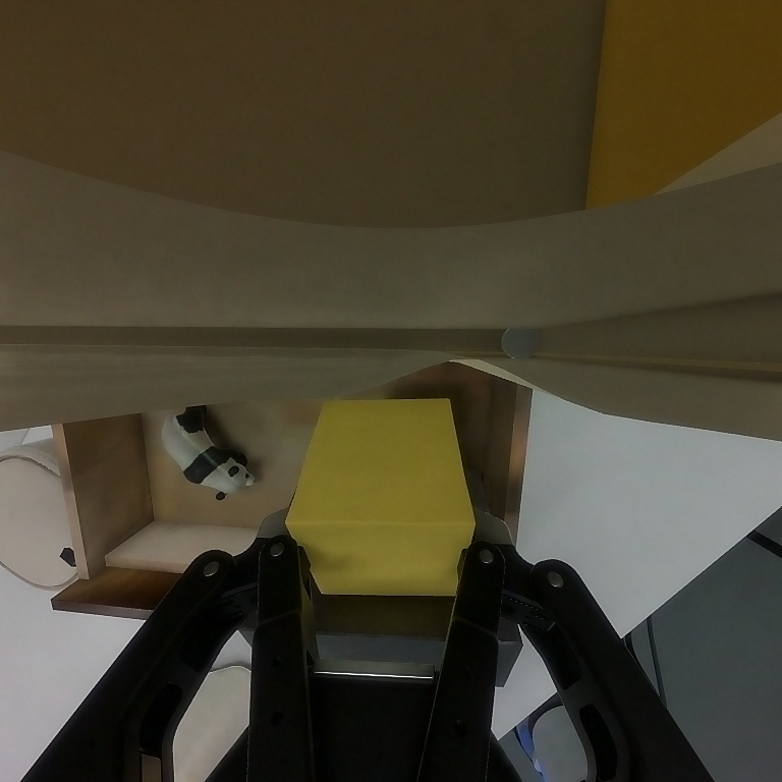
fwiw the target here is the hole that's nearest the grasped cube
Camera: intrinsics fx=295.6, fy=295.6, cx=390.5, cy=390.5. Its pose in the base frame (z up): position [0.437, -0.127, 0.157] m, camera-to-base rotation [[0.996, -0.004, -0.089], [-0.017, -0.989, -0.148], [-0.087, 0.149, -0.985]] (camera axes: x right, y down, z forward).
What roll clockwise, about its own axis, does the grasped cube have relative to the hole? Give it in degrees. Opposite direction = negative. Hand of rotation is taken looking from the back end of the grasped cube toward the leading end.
-2
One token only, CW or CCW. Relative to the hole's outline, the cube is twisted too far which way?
CCW
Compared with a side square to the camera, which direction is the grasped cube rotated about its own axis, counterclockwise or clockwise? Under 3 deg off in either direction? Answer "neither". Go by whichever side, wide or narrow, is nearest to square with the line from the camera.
Clockwise
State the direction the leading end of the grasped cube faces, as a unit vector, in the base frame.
[-0.01, -0.87, -0.48]
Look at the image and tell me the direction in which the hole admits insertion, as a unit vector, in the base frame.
[0.00, -0.92, -0.40]
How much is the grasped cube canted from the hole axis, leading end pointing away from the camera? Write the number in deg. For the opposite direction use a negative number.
5
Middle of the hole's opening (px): (395,530)
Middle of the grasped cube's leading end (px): (390,527)
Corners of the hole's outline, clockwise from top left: (348,482), (449,483), (465,602), (322,596)
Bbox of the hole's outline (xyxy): [322, 482, 465, 602]
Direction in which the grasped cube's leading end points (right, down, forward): [0.05, 0.79, 0.61]
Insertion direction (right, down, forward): [0.05, 0.85, 0.53]
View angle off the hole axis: 33 deg
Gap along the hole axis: 2.9 mm
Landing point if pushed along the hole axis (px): (390,531)
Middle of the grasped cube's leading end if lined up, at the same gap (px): (395,527)
